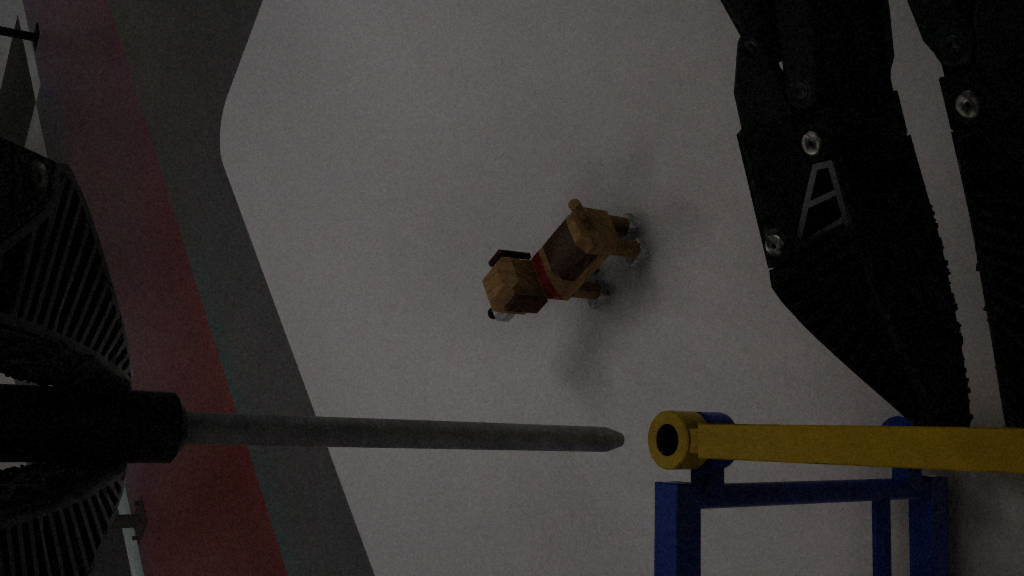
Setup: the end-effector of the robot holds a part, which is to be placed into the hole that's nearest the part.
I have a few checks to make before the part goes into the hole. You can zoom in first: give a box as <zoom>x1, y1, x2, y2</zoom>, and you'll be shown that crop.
<zoom>500, 310, 700, 510</zoom>
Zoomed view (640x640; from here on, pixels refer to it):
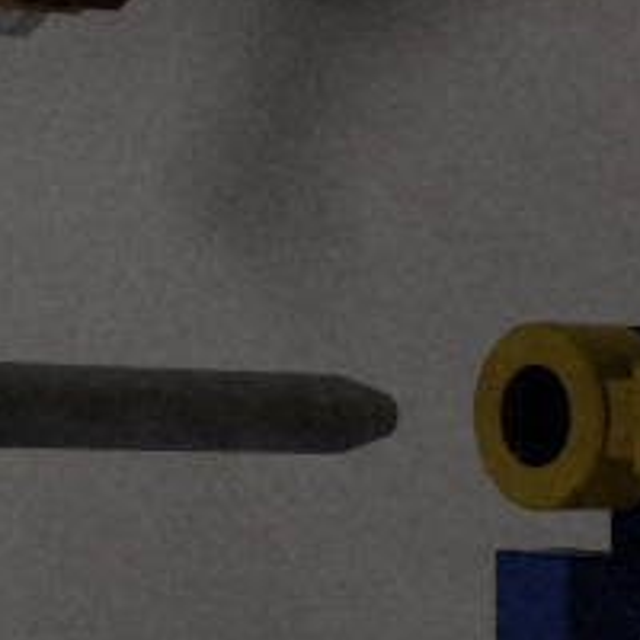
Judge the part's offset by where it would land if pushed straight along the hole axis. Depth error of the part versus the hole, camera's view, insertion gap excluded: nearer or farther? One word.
farther
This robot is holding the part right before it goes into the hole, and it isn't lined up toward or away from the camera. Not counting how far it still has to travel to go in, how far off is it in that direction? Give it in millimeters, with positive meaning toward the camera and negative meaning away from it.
-10 mm
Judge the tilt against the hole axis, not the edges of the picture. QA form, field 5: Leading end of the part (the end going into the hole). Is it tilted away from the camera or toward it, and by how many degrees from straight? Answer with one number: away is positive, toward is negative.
2°
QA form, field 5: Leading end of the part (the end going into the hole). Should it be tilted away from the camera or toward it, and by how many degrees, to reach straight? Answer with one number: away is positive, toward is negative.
-2°
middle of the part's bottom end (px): [382, 415]
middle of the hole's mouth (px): [534, 416]
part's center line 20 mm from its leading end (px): [178, 409]
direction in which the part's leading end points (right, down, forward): [0.80, 0.10, 0.60]
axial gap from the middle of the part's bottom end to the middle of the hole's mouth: 6 mm
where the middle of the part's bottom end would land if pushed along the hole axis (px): [444, 415]
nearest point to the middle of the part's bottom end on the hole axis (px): [472, 415]
